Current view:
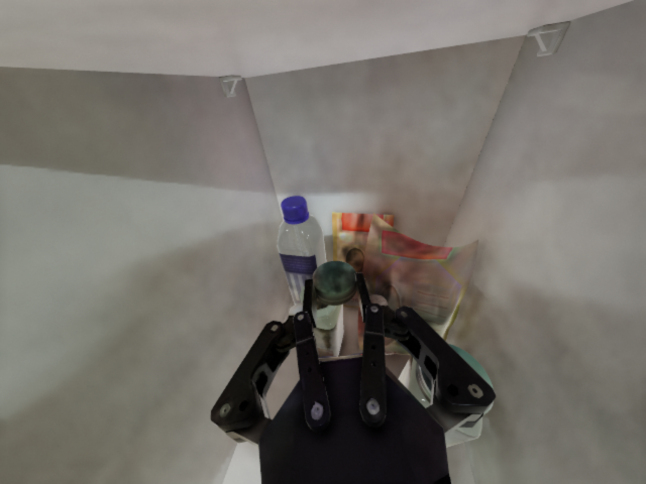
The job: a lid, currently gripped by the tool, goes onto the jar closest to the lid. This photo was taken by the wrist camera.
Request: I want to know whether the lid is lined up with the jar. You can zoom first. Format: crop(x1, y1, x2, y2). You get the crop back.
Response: crop(270, 240, 390, 360)
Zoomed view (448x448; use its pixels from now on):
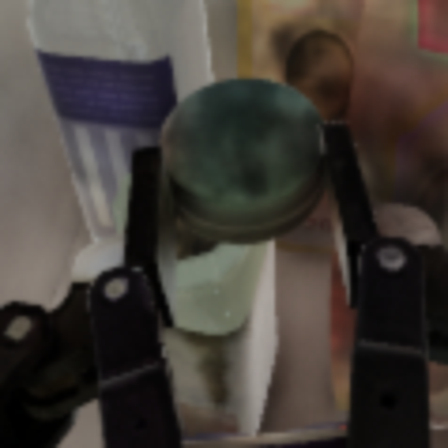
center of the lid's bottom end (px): [244, 173]
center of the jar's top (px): [180, 202]
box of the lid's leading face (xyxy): [164, 114, 326, 245]
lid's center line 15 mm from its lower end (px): [241, 136]
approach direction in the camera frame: [0.10, 0.78, 0.62]
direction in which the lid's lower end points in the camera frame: [0.10, 0.79, 0.60]
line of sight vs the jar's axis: 37°
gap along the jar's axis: 10.1 mm
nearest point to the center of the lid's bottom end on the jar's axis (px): [175, 180]
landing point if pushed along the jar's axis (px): [246, 196]
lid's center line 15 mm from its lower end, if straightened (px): [241, 137]

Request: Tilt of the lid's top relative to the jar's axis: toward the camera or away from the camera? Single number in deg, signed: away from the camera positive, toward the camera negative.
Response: 2
